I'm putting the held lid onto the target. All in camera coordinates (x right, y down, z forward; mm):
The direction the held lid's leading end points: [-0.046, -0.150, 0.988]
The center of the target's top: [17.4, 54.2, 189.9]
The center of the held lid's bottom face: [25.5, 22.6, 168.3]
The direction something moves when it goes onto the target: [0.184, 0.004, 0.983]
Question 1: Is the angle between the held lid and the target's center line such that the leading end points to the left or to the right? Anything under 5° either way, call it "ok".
left
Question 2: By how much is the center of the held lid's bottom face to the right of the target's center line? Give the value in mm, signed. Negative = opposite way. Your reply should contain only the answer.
12
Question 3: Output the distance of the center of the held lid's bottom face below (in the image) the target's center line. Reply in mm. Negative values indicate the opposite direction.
-32
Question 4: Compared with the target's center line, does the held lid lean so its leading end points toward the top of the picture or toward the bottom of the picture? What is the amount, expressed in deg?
9° up
